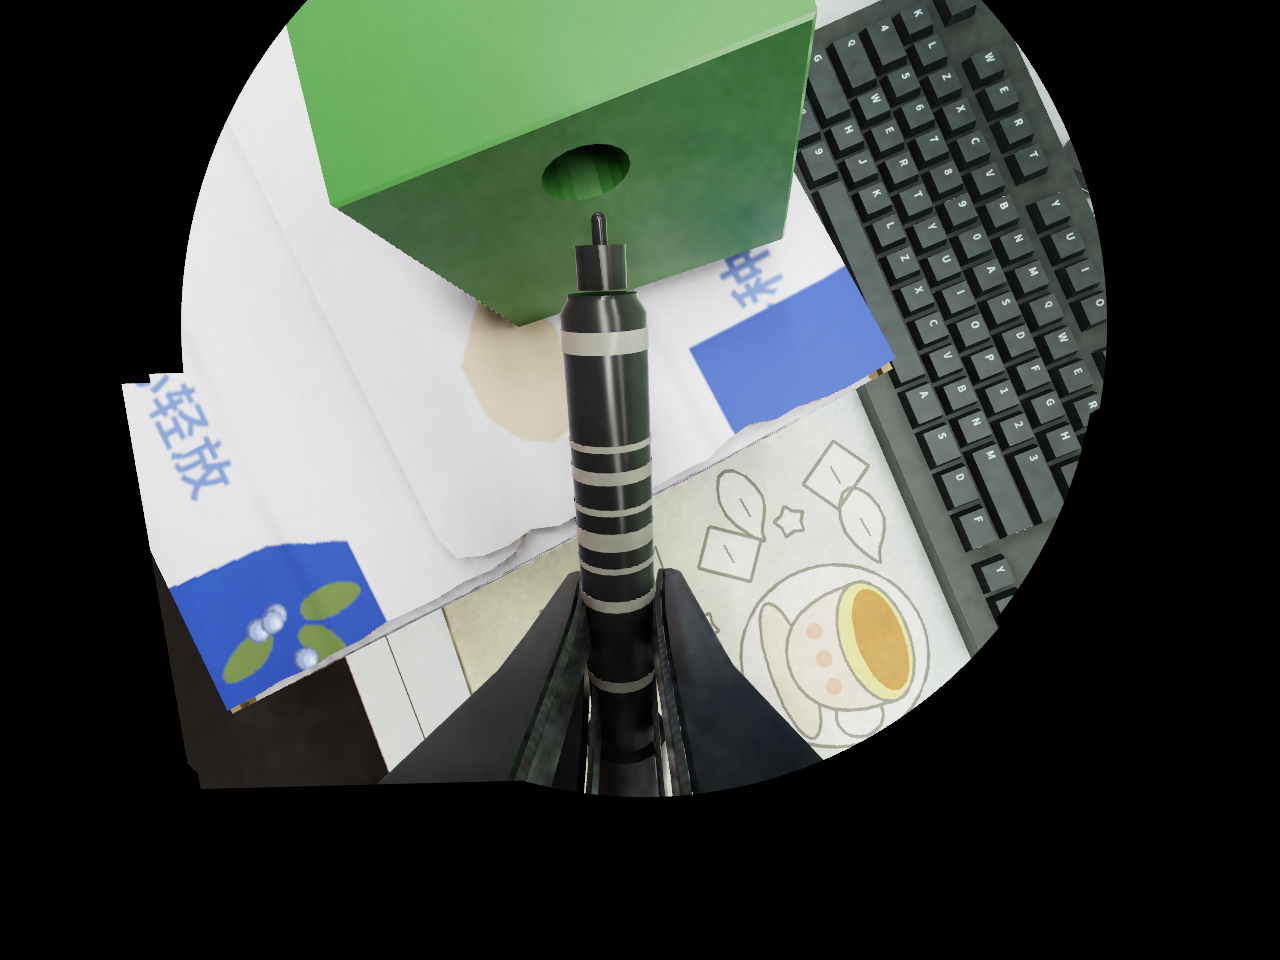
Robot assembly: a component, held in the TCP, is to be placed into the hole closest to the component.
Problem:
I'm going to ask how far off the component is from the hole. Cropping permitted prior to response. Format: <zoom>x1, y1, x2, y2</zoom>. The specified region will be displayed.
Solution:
<zoom>470, 0, 1020, 550</zoom>
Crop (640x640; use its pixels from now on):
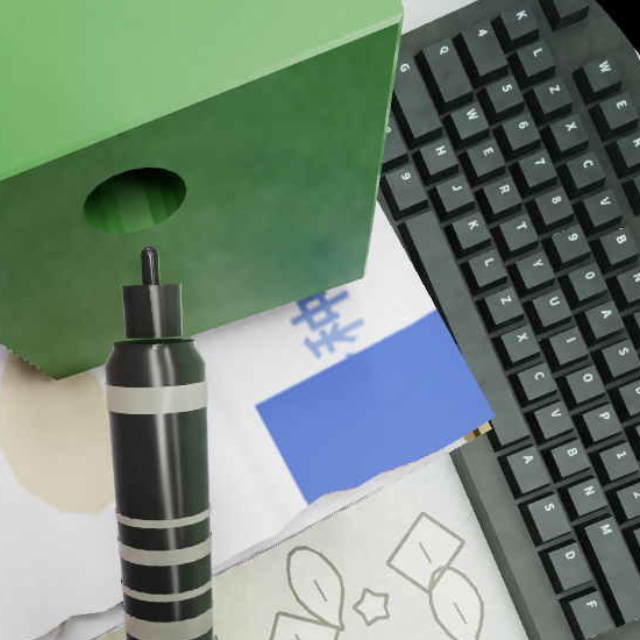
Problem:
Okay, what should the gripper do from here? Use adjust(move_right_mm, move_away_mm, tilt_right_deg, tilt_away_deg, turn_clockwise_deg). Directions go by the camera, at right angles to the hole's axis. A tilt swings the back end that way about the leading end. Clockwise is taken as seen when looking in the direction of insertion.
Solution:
adjust(-0.3, 6.7, 13, -24, 0)
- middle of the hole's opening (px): (135, 202)
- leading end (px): (149, 246)
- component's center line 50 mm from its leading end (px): (170, 633)
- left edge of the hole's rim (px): (83, 217)
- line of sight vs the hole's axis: 60°
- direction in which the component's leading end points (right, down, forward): [-0.03, -0.93, -0.36]
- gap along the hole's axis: 9.3 mm
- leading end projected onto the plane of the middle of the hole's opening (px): (129, 170)
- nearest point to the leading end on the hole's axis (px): (153, 272)
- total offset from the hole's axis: 6.7 mm
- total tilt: 27°
